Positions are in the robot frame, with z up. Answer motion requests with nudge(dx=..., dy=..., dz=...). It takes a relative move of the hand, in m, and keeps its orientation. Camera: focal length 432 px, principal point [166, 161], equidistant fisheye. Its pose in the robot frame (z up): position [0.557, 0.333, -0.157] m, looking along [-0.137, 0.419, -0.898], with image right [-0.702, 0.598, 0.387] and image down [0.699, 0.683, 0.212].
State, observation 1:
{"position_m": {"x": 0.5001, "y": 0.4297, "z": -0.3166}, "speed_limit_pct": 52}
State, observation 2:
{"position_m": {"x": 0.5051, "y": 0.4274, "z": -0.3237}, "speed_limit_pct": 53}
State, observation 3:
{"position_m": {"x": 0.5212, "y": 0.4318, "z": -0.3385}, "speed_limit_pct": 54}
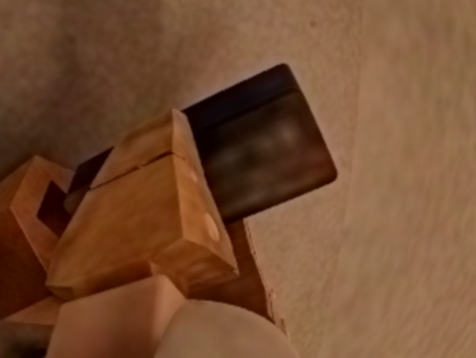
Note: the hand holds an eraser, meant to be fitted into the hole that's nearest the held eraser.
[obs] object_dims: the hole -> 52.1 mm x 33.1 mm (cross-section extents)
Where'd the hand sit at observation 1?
{"x": 0.5001, "y": 0.4297, "z": -0.3166}
